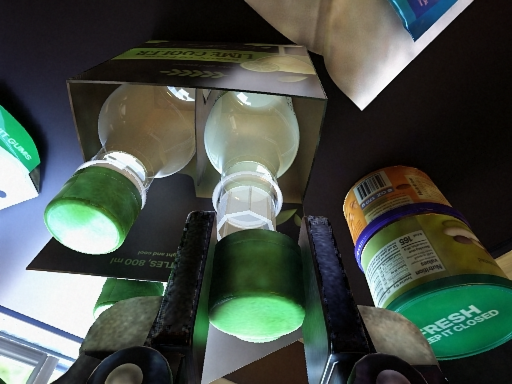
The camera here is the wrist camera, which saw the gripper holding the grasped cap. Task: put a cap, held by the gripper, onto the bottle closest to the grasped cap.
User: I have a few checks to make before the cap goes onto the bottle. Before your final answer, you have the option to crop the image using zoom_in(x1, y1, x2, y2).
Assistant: zoom_in(170, 140, 380, 350)
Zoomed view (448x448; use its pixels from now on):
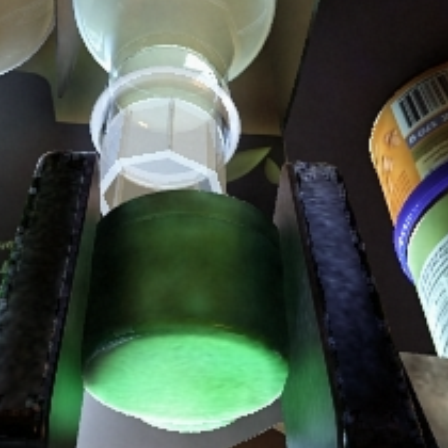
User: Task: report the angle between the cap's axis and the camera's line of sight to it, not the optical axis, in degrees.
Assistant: 54.5°
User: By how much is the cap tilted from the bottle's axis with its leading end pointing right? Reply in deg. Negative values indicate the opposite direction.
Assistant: -0.6
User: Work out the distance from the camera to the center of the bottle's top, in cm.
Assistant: 10.3 cm
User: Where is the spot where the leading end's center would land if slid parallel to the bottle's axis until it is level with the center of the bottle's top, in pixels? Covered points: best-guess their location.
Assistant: [188, 178]
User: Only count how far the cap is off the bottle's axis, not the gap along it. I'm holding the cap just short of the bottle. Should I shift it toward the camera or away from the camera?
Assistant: I should shift it away from the camera.
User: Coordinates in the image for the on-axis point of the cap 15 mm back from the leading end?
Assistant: [184, 360]
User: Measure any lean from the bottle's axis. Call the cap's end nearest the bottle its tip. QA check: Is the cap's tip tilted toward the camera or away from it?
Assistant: The tip is tilted 6.1° toward the camera.
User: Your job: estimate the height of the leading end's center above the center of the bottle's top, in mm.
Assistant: 14 mm
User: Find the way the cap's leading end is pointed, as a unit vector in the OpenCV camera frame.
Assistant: [0.02, -0.67, 0.74]
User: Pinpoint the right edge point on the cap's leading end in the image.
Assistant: [283, 255]
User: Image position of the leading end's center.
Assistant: [186, 252]
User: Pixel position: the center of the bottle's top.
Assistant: [160, 201]
